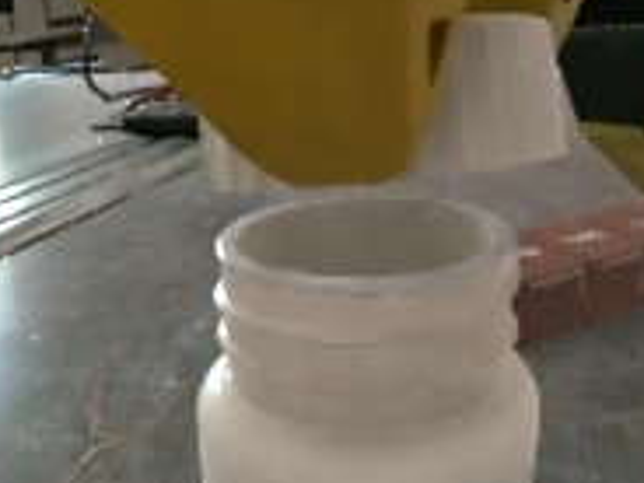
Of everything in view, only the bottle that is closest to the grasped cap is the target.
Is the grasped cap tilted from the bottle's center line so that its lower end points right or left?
Right
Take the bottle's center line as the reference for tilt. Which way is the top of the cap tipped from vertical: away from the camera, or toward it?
away
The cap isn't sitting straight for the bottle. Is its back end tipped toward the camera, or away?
Away
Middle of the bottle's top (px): [365, 231]
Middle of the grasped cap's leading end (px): [386, 167]
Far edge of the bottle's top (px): [365, 193]
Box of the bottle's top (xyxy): [216, 193, 517, 284]
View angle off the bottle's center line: 73°
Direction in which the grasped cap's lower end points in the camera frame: [0.14, 0.98, 0.16]
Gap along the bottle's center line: 7.7 mm
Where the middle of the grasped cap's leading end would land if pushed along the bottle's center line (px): [388, 231]
